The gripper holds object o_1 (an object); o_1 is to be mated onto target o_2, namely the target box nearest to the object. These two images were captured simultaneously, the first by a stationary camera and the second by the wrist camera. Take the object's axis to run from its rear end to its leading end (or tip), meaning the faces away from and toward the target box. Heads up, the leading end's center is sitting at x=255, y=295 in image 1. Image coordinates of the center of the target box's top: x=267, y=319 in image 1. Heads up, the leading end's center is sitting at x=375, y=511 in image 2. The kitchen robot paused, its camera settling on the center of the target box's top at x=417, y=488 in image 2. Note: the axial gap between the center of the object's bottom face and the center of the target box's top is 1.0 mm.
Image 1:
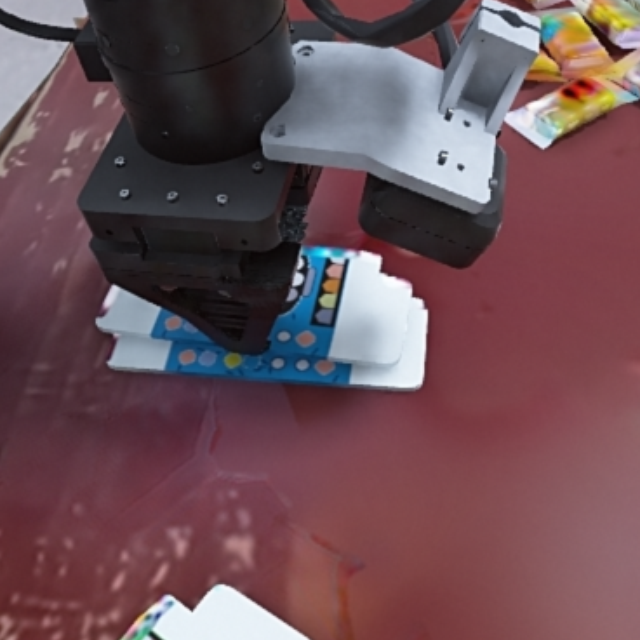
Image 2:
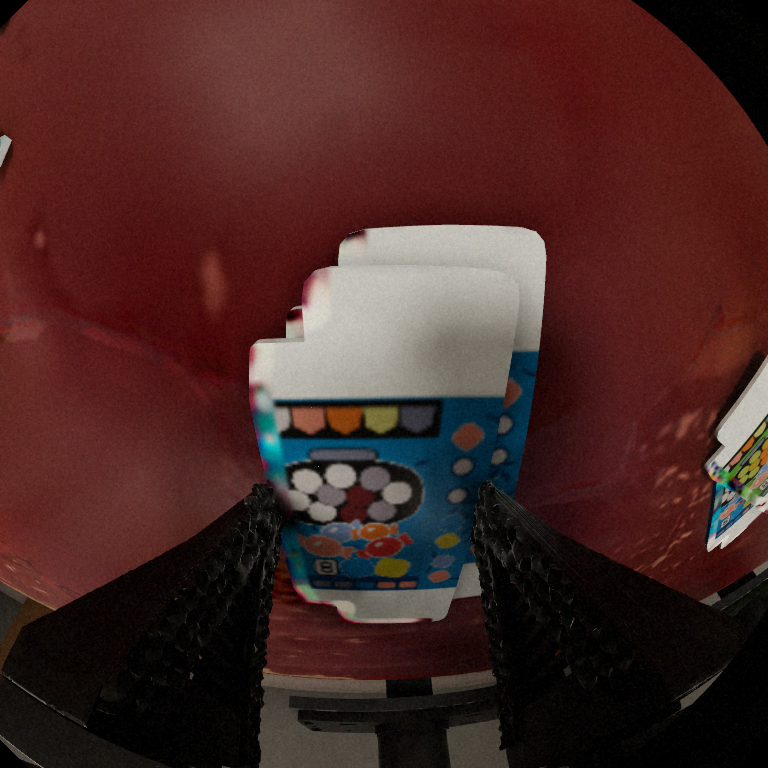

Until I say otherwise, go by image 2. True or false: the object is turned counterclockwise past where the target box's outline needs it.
False

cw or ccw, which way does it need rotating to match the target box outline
ccw

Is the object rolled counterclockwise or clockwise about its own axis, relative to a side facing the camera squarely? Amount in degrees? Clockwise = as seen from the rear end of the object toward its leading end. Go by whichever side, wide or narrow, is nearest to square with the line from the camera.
clockwise, 1°

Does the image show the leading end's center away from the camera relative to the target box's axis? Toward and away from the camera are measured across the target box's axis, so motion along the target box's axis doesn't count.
yes

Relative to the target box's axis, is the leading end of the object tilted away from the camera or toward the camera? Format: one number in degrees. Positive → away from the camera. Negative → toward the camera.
0

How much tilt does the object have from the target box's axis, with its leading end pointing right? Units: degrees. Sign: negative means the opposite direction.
0

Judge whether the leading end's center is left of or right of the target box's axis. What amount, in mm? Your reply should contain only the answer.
left, 12 mm

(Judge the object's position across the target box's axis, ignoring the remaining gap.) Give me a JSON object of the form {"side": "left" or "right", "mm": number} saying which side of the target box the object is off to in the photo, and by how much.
{"side": "left", "mm": 12}
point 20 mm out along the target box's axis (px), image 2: x=425, y=543
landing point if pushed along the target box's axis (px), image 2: x=375, y=509
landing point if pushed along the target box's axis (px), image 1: x=255, y=297

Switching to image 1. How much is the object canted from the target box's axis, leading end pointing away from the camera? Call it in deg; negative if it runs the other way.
0

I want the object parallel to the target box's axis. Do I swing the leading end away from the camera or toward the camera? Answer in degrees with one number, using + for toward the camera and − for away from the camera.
0

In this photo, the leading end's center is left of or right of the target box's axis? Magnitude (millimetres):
left, 2 mm

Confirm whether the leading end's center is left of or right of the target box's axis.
left
